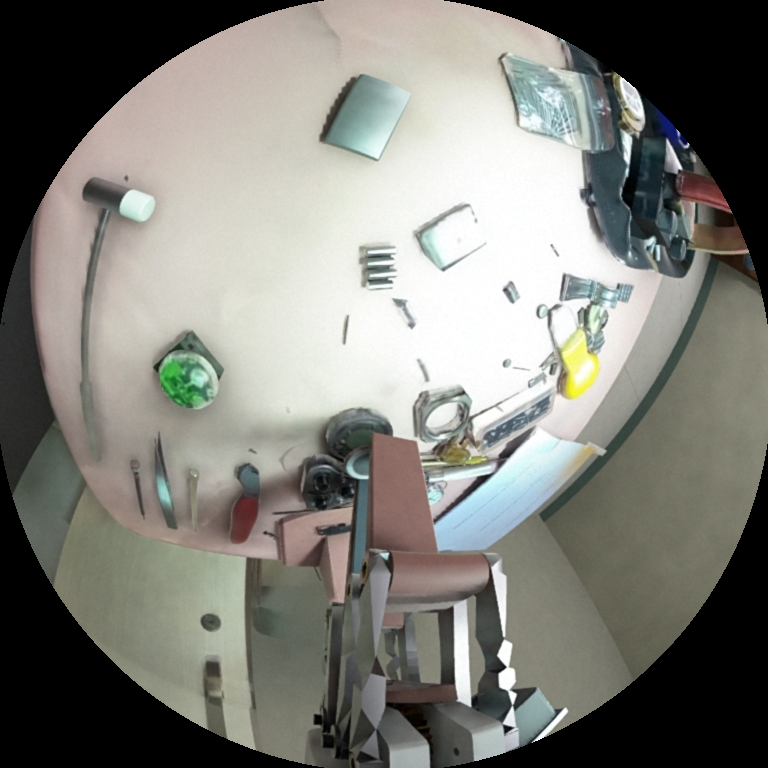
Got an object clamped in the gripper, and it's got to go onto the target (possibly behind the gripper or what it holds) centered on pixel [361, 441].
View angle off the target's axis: 48°
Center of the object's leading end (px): (368, 460)
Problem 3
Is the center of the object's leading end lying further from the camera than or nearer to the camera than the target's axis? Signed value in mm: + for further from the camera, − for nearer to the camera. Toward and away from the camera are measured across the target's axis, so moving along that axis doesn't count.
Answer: 4.2
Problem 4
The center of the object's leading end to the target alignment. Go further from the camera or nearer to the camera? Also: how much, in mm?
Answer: 4.2 mm nearer
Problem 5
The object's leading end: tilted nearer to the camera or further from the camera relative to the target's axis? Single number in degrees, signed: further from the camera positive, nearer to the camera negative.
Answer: 1
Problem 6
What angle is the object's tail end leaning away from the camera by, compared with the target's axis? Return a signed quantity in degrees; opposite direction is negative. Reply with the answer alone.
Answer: -1
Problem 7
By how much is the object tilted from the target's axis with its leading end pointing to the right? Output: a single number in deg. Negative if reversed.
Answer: 2
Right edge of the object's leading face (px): (392, 453)
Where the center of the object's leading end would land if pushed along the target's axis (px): (363, 446)
